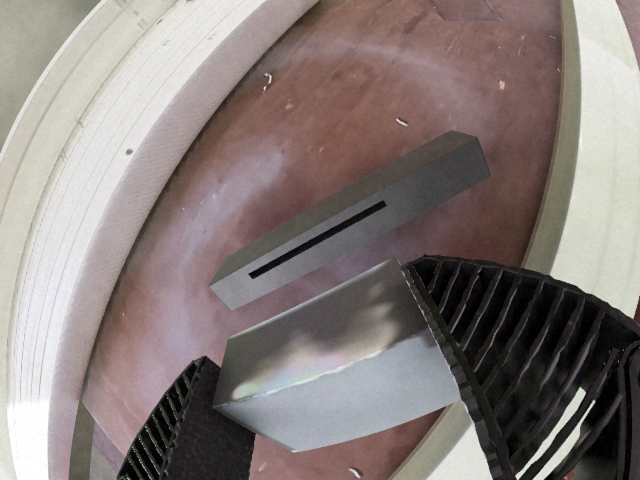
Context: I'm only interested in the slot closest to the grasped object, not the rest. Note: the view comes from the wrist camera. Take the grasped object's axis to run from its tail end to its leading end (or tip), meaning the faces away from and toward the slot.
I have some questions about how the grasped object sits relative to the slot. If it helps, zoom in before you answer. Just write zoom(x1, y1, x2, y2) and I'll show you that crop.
zoom(170, 140, 480, 450)
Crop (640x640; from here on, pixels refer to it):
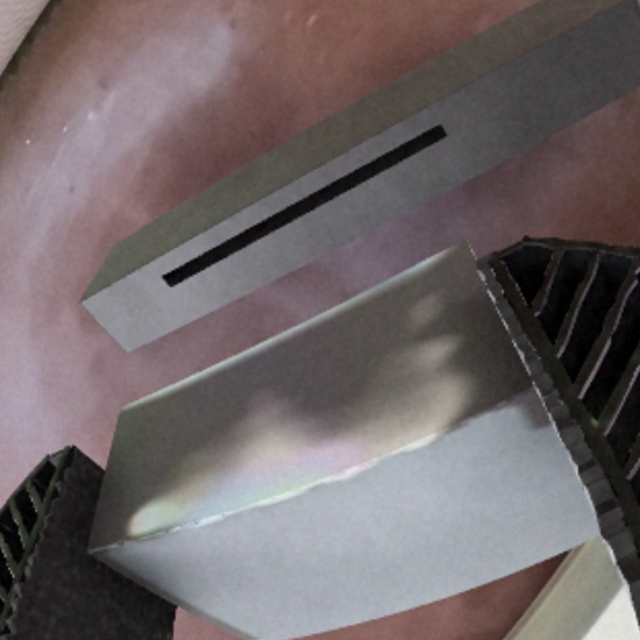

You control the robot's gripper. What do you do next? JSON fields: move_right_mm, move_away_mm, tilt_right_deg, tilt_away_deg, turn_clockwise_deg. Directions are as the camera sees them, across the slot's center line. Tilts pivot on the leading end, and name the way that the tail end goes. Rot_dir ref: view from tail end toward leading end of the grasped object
{"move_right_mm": 0.1, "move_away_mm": -5.2, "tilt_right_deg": -3, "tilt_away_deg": 0, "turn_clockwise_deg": 0}

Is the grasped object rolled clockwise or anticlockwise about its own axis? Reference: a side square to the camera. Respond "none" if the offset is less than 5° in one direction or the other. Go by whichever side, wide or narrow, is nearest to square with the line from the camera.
anticlockwise

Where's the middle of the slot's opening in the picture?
(293, 212)

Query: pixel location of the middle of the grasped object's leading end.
(276, 340)

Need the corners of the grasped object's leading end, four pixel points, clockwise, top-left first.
(121, 406), (465, 237), (471, 248), (129, 414)

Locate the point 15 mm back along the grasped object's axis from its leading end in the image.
(273, 424)

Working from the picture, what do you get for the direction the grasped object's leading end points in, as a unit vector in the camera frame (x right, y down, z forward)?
[-0.02, -0.46, 0.89]

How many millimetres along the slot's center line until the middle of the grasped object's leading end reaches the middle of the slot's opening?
28 mm

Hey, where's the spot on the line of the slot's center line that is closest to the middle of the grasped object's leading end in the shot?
(281, 310)

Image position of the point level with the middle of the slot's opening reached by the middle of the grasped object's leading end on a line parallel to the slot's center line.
(289, 238)

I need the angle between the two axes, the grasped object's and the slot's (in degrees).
3°
